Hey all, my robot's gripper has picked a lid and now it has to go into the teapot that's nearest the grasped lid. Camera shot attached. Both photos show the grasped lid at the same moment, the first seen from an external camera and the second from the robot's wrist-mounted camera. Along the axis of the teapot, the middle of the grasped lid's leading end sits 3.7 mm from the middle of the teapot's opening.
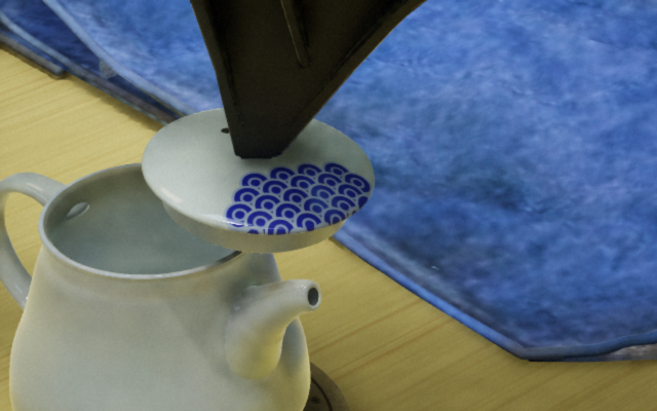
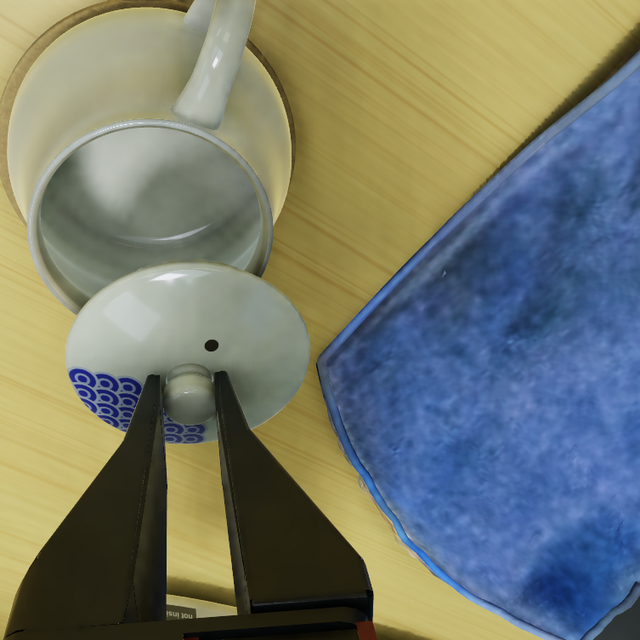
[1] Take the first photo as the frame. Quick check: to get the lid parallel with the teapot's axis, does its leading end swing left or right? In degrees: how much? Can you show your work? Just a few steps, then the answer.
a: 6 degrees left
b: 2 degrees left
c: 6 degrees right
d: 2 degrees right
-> Leading end at (255, 202)
10 mm back along its center line: (258, 171)
If it were straight, that would be at (254, 170)
The difference has a component of 3.7 px right
At about 3.68 px/mm, that's 3.7 / 3.68 = 1.0 mm
Its tail end leans asin(1.0 / 10) = 6° that way, so its leading end points left
So: c
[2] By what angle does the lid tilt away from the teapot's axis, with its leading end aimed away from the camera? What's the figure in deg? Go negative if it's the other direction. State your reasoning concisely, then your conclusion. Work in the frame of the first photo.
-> If it were straight, the lid would be seen about 60° from end-on
It's seen about 57° from end-on
Its tail end leans 60 - 57 = 3° towards the camera, so its leading end points away from the camera
So: 3
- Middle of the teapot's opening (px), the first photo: (151, 216)
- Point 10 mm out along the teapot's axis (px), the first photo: (150, 185)
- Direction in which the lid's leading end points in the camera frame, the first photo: [-0.10, 0.84, 0.54]
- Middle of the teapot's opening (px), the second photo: (151, 238)
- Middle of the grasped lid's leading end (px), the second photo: (187, 333)
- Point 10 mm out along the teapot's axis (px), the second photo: (151, 258)
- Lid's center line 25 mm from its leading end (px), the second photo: (190, 400)
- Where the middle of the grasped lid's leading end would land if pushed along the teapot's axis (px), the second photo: (187, 326)
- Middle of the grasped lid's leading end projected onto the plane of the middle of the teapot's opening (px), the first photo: (255, 214)
